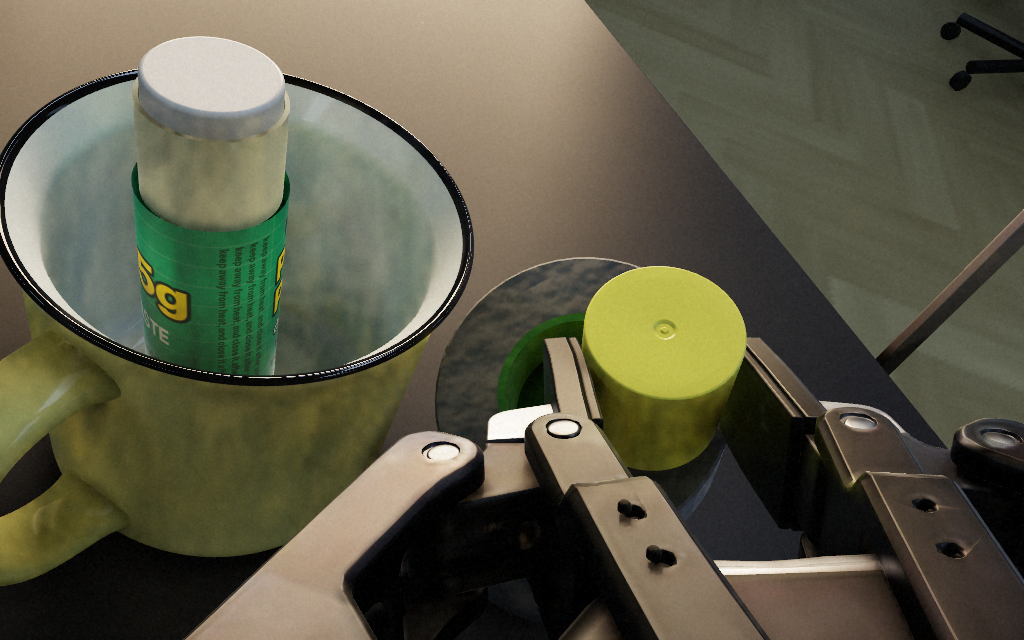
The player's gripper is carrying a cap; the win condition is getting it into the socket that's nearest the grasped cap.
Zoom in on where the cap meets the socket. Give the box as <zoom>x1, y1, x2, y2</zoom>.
<zoom>420, 140, 870, 590</zoom>
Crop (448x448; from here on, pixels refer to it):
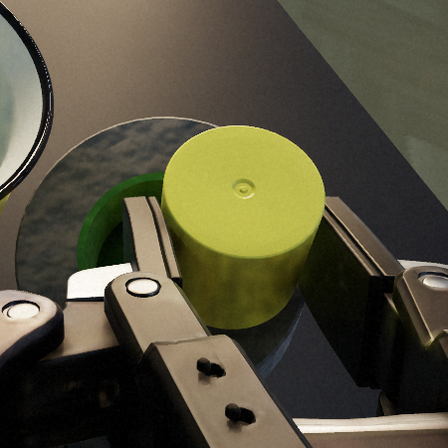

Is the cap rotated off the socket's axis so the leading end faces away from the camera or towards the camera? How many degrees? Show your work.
Leading end at [225, 264]
20 mm back along its center line: [237, 214]
If it were straight, that would be at [225, 235]
The difference has a component of 20.7 px away from the camera
At about 4.96 px/mm, that's 20.7 / 4.96 = 4.2 mm
Its rear end leans asin(4.2 / 20) = 12° that way, so its leading end points towards the camera
Final answer: towards, 12 degrees

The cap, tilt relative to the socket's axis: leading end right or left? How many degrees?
left, 9 degrees

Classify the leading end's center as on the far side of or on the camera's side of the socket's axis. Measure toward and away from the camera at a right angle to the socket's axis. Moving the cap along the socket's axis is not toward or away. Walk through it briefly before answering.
Leading end at [225, 264], socket at [159, 250]
Gap along the axis ≈ 5.2 mm
Pushed straight in, it lands at [226, 270]
Its miss has a component of 29.5 px towards the camera
Scale that way ≈ 4.37 px/mm
Offset = 29.5 / 4.37 = 6.8 mm
Final answer: camera's side

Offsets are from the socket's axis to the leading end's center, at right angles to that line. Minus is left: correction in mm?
-13.9 mm

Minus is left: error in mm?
13.9 mm
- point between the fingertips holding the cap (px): [227, 242]
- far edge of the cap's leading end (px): [213, 205]
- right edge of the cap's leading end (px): [296, 260]
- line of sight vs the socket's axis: 17 degrees
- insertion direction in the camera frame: [0.15, 0.36, 0.92]
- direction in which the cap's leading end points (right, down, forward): [0.02, 0.57, 0.82]
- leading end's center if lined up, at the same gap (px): [157, 243]
